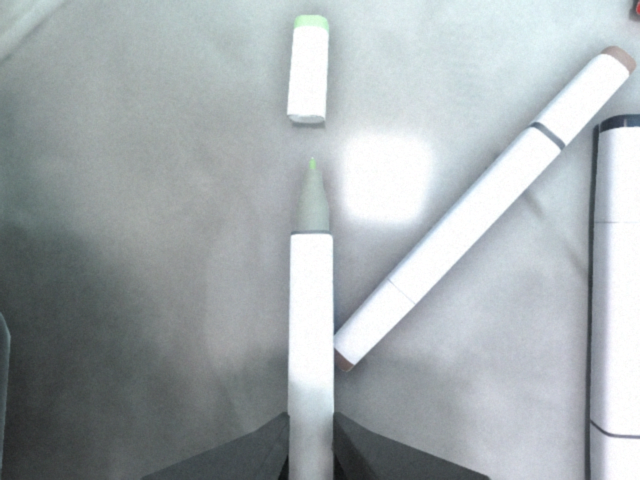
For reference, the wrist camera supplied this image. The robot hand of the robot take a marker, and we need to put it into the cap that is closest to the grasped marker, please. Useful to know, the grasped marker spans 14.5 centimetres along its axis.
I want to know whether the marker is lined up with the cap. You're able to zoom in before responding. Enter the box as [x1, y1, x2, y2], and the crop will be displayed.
[240, 50, 440, 250]
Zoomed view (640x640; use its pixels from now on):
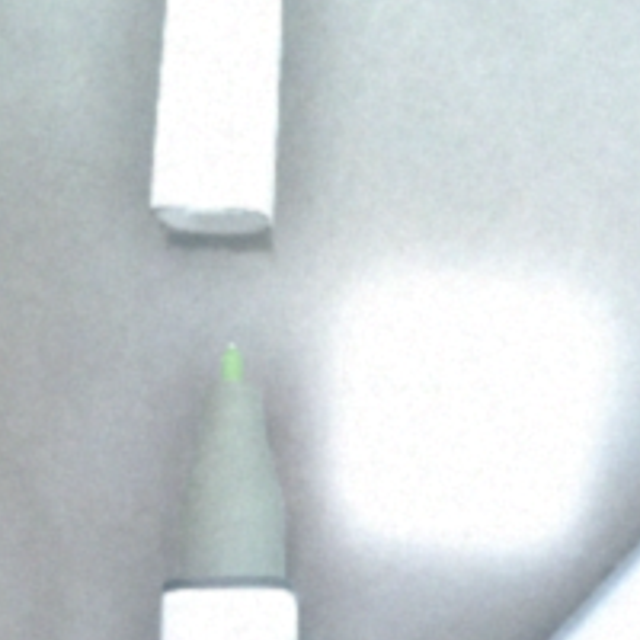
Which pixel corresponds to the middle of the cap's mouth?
(212, 222)
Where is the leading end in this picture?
(232, 342)
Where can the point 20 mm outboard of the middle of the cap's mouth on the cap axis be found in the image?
(202, 386)
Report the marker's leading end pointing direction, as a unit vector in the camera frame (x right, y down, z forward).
[0.00, -0.98, 0.22]
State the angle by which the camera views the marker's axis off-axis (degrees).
66 degrees
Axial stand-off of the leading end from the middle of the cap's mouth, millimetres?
15.9 mm
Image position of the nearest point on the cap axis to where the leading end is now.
(204, 353)
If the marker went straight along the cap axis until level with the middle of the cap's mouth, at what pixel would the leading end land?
(240, 202)
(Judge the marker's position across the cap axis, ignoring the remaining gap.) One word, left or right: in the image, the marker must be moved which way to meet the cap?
left
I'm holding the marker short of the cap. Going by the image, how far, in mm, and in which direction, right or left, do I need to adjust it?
3.2 mm, left
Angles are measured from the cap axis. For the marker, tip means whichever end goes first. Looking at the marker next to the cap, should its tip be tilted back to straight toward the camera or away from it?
Its tip should be tilted back toward the camera.
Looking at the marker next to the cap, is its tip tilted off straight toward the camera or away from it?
Its tip is tilted off away from the camera.
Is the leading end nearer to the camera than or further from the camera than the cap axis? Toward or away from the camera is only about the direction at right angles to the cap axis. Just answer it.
nearer
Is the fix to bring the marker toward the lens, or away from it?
Away from the lens, 10.4 mm.
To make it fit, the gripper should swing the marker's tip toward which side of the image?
Right
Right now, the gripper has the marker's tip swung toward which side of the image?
Left
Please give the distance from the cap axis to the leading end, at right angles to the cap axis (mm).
10.9 mm
